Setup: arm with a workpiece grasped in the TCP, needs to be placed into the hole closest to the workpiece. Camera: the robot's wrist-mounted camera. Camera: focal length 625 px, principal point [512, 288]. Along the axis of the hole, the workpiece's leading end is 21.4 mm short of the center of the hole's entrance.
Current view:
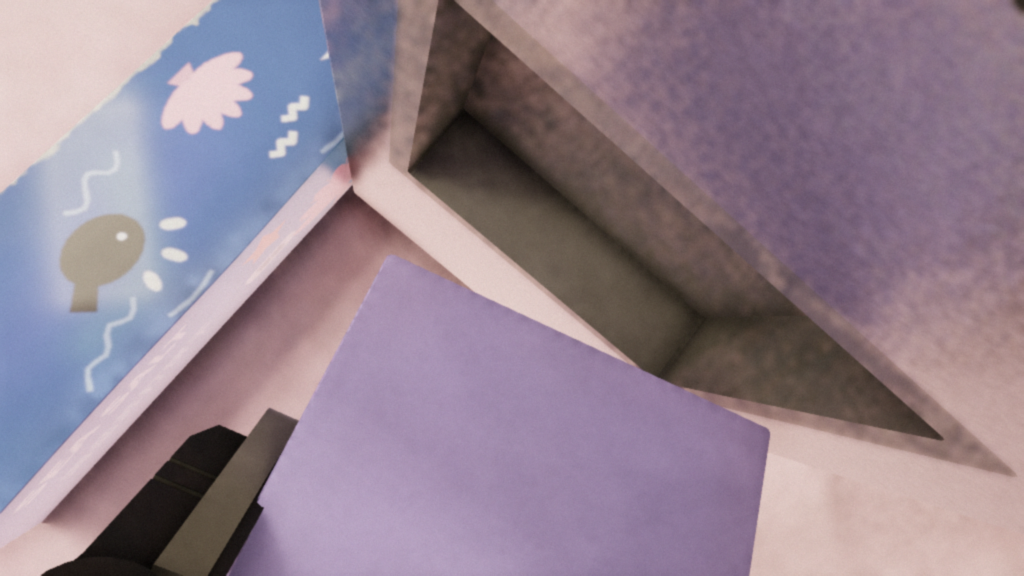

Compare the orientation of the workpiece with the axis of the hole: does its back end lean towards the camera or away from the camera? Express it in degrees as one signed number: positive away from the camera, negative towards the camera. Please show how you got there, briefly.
If it were straight, the workpiece would be seen about 87° from end-on
It's seen about 72° from end-on
Its back end leans 87 - 72 = 15° towards the camera, so its leading end points away from the camera
Answer: -15
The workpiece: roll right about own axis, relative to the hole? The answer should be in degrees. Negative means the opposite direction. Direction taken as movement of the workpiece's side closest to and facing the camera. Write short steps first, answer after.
Across its leading end, its midline runs from [360, 318] to [659, 450]
Matched to the hole, that would run from [361, 316] to [656, 451]
So it's rolled about 1° left
Answer: -1
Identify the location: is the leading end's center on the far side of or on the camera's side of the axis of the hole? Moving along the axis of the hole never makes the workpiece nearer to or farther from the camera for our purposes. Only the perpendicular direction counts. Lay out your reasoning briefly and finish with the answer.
Leading end at [517, 387], hole at [593, 265]
Gap along the axis ≈ 21.4 mm
Pushed straight in, it lands at [579, 306]
Its miss has a component of 41.3 px away from the camera
Scale that way ≈ 1.34 px/mm
Offset = 41.3 / 1.34 = 30.8 mm
Answer: far side
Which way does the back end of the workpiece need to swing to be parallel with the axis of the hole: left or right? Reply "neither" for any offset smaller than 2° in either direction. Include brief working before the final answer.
Leading end at [517, 387]
30 mm back along its center line: [466, 536]
If it were straight, that would be at [423, 509]
The difference has a component of 48.8 px right
At about 5.32 px/mm, that's 48.8 / 5.32 = 9.2 mm
Its back end leans asin(9.2 / 30) = 18° that way, so its leading end points left
Answer: left
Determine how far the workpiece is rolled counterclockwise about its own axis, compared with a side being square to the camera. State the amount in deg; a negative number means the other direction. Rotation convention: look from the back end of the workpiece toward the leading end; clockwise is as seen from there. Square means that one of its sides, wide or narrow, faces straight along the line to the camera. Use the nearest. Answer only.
-15
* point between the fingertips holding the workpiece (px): [474, 552]
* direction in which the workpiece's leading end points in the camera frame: [0.31, -0.84, 0.44]
